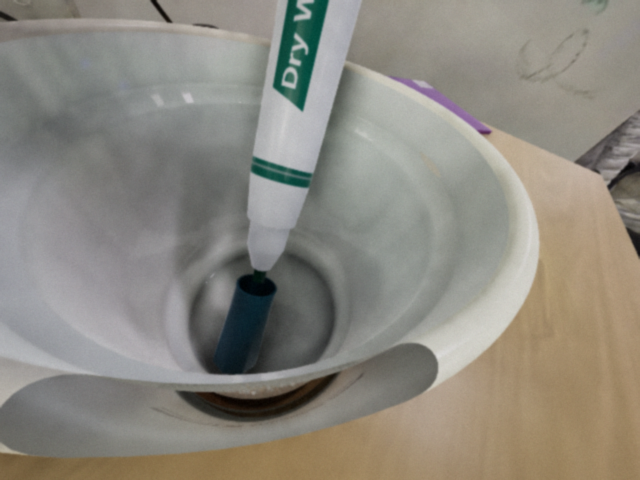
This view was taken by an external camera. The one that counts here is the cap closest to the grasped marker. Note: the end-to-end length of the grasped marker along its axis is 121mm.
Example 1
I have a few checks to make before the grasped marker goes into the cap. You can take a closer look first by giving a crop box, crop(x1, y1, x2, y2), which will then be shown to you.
crop(200, 210, 300, 310)
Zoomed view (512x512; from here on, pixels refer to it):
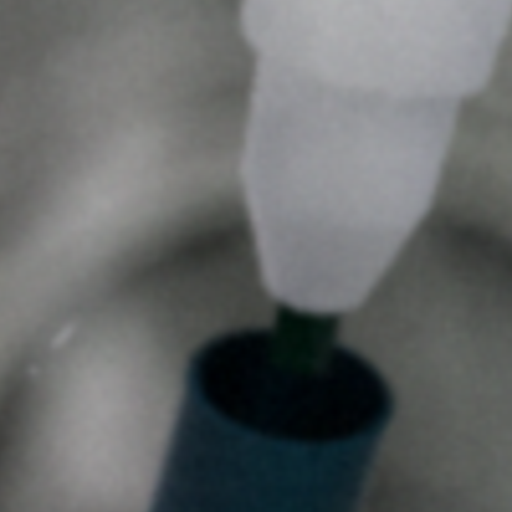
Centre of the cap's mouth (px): [293, 384]
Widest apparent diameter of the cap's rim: 190 px
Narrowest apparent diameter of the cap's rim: 105 px
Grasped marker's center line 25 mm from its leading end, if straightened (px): [400, 48]
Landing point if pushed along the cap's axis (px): [297, 384]
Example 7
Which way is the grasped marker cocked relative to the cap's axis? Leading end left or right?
Right
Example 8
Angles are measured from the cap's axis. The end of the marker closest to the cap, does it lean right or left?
It leans right.
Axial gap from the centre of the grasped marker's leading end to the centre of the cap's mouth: 1 mm
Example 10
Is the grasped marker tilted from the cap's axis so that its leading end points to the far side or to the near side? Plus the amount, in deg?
Far side, 1°
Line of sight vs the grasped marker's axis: 56°
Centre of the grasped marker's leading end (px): [299, 376]
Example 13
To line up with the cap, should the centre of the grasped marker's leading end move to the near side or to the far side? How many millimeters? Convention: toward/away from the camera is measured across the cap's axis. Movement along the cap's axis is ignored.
0 mm
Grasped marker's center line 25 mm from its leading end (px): [374, 43]
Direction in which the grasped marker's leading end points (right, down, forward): [-0.28, 0.90, 0.33]
